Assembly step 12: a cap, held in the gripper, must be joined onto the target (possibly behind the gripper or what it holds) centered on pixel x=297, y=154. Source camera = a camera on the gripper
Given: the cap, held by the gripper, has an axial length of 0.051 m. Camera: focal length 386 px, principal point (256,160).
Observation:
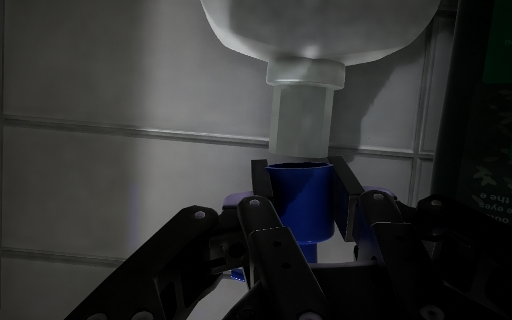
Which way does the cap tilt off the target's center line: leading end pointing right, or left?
left

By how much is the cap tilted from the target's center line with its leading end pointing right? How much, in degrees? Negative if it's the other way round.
-7

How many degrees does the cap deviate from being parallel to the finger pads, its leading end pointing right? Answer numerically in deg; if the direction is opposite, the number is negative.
0

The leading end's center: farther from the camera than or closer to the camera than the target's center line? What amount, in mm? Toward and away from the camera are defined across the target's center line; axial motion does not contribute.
Unclear from this view: probably between 17 mm closer and 6 mm farther. I'd look again from closer, or from another side.
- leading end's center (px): (298,165)
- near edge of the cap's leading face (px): (298,168)
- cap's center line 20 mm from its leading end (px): (299,210)
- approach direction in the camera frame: [0.08, -0.99, -0.10]
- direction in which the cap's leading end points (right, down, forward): [-0.04, -1.00, -0.08]
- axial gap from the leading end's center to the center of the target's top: 5 mm
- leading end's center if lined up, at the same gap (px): (296,165)
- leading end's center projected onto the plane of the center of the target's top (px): (299,154)
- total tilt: 7°
